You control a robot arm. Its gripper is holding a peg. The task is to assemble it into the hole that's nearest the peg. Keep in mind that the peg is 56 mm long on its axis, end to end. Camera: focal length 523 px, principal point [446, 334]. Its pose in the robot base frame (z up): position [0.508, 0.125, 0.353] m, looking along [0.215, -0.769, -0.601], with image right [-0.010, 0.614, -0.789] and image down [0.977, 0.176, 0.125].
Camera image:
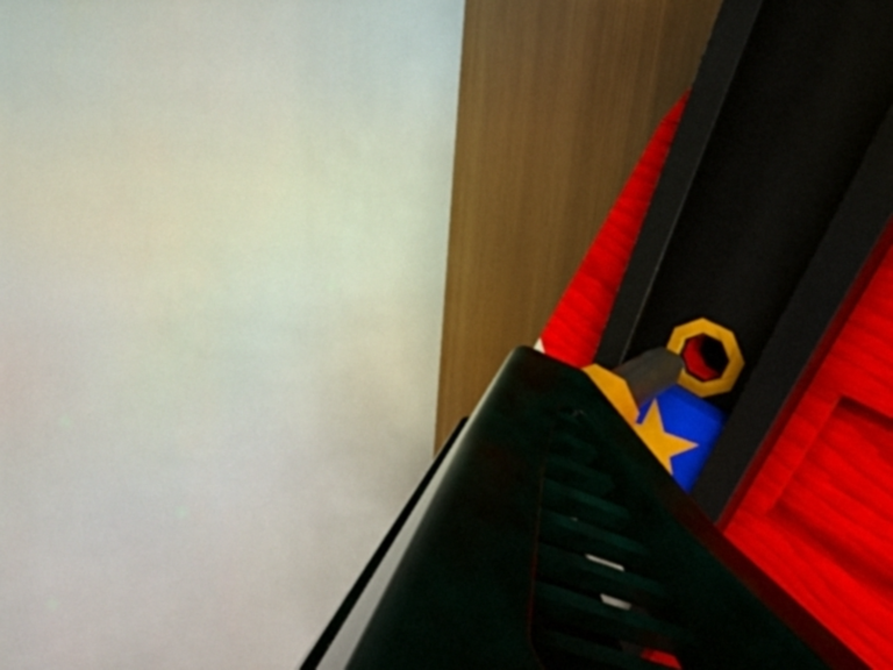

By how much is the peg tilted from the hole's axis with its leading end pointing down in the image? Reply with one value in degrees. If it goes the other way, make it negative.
-8
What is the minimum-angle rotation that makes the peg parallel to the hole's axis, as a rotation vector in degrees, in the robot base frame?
[5, -6, 0]
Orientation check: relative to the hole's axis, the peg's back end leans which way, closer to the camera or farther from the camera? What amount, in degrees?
Closer, 2°
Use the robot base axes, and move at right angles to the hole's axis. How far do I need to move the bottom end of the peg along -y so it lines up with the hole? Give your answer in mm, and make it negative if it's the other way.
-3.4
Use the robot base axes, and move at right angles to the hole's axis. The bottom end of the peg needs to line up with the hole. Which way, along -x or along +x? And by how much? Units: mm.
-x, 0.5 mm
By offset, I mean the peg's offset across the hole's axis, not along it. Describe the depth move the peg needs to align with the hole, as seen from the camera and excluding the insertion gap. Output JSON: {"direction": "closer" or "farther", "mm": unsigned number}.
{"direction": "closer", "mm": 3.2}
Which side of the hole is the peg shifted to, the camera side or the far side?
The far side, 3.2 mm.
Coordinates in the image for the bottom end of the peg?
[667, 363]
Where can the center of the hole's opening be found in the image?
[701, 358]
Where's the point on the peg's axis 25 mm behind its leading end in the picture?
[612, 396]
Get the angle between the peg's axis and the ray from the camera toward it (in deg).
31°
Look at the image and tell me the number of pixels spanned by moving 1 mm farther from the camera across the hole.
4.0
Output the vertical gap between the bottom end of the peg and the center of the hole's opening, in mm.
9.5 mm
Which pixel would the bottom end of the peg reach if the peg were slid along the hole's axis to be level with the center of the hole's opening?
[688, 357]
